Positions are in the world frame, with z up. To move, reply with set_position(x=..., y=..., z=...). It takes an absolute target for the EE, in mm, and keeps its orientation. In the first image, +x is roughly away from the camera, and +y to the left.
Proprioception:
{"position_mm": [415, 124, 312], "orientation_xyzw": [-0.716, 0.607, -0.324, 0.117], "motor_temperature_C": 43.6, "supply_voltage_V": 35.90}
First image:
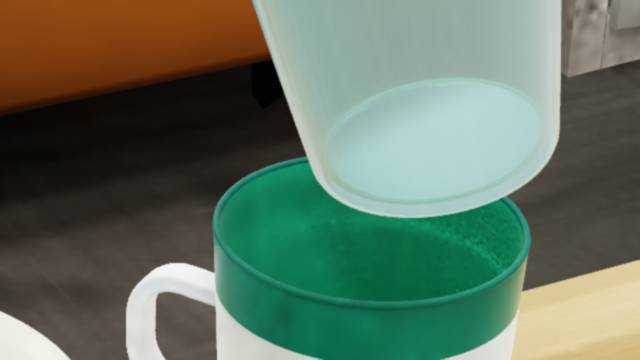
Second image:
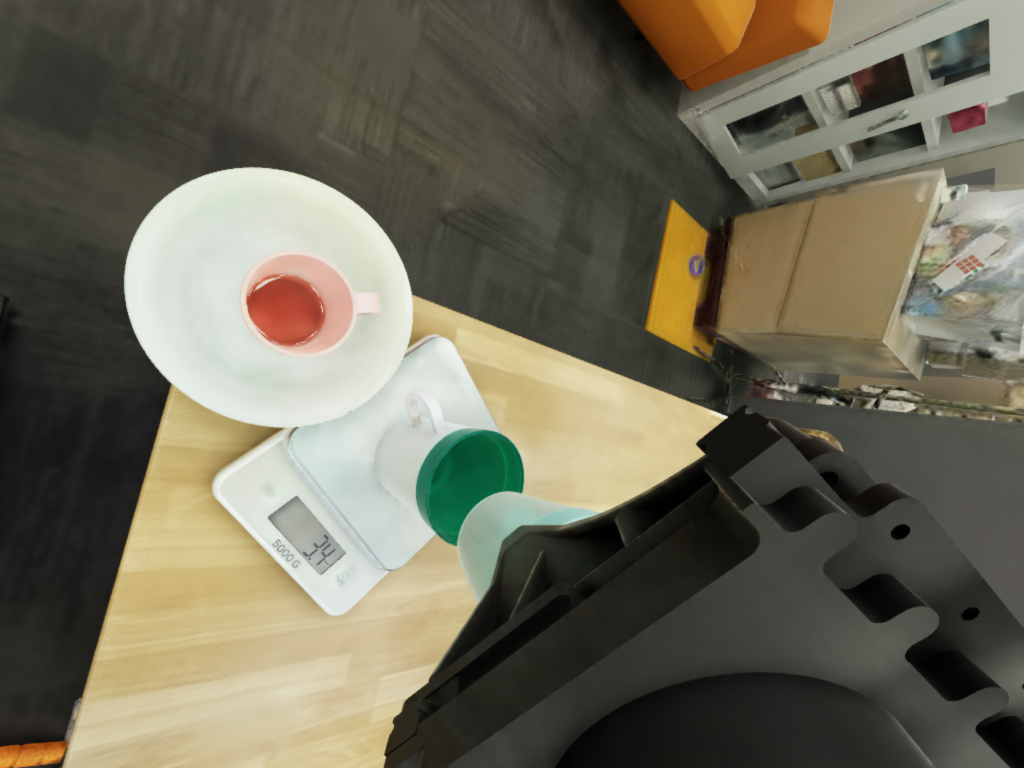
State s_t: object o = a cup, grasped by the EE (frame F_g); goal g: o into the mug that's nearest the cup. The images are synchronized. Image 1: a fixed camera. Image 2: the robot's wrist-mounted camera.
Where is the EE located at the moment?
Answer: [415, 124, 312]
